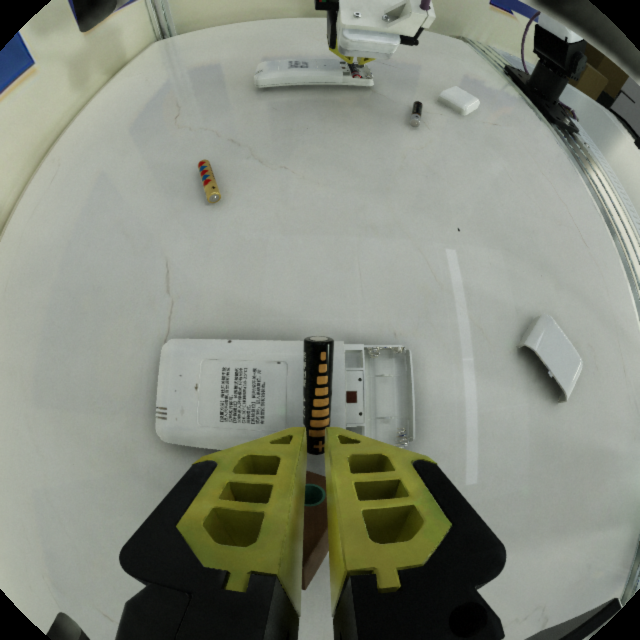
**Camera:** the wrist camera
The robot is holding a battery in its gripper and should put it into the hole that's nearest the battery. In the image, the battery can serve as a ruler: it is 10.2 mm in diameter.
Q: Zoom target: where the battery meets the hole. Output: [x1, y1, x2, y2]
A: [220, 380, 400, 560]
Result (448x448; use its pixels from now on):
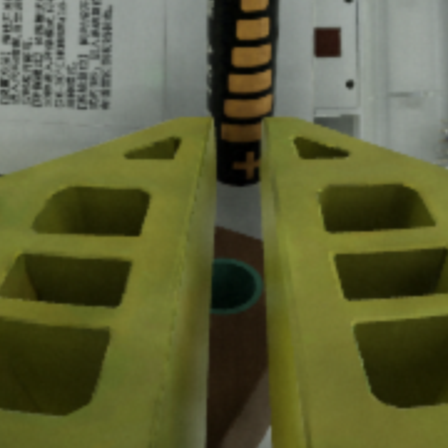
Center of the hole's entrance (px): (222, 285)
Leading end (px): (238, 174)
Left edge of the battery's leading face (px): (206, 174)
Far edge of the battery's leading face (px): (238, 157)
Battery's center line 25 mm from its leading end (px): (242, 31)
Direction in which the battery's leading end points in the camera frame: [-0.03, 0.98, 0.17]
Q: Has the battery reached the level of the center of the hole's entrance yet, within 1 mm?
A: No
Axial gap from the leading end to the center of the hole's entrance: 21.9 mm
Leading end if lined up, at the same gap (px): (221, 192)
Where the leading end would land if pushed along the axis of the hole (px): (238, 268)
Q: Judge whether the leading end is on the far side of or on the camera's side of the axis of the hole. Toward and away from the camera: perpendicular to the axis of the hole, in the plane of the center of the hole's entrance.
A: Far side
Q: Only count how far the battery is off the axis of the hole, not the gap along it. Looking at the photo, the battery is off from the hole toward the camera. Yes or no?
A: No
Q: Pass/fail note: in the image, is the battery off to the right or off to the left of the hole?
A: Off to the right
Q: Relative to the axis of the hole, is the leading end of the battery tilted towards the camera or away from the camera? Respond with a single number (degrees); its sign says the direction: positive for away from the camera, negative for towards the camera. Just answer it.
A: -4
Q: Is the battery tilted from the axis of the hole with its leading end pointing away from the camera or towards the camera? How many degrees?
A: Towards, 4°
